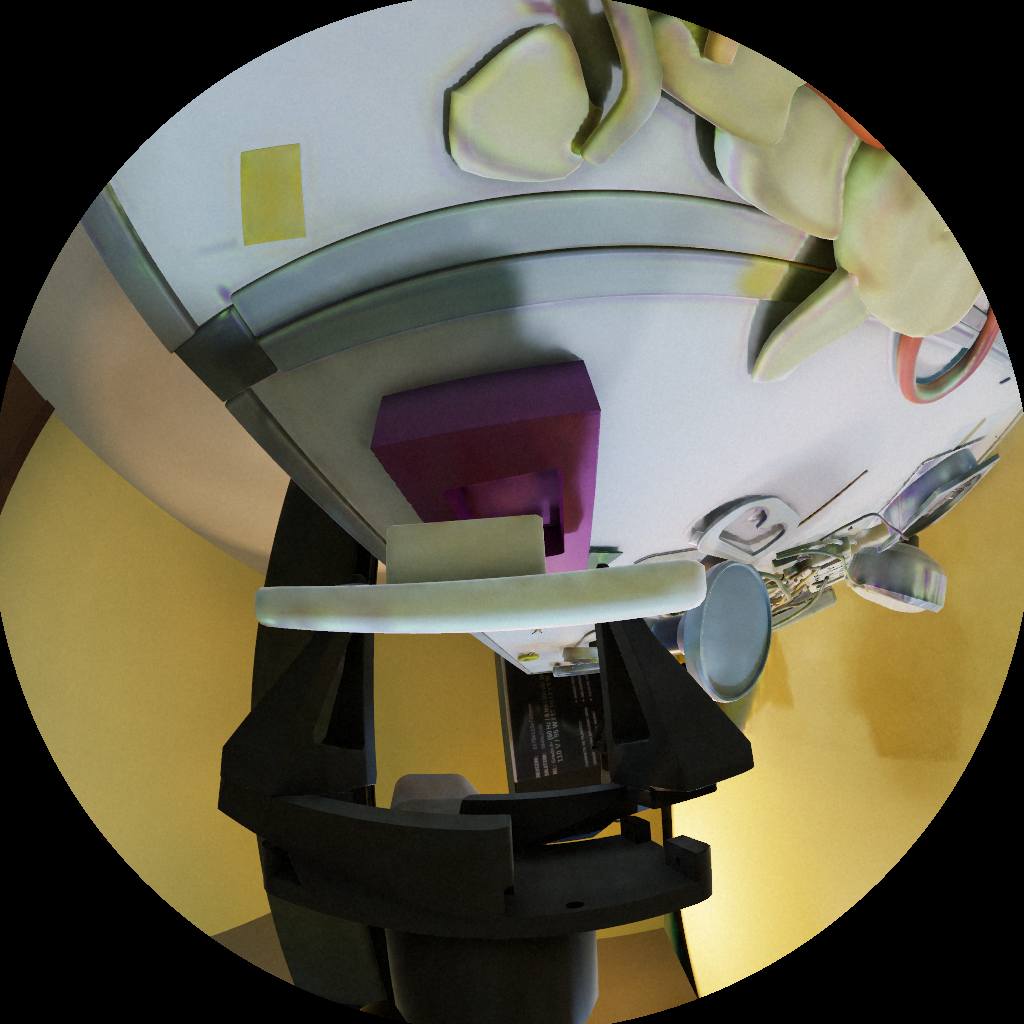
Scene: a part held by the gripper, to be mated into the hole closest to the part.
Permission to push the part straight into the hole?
Not yet. Swing the part's tail end 12 deg to the near side, pivoting on its leading end. Turn it 7 deg counterclockwise, as seen from its tail end. Move the part 12.9 mm right and 20.6 mm to the far side. Then guide it straight in.
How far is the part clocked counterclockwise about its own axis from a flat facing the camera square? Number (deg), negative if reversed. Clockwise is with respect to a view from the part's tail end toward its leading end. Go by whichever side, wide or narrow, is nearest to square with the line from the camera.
6
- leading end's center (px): (475, 545)
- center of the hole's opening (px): (515, 528)
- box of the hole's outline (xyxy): [447, 468, 564, 566]
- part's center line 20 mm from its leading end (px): (478, 615)
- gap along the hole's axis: 15.6 mm
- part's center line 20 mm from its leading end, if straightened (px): (477, 613)
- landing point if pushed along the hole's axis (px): (474, 499)
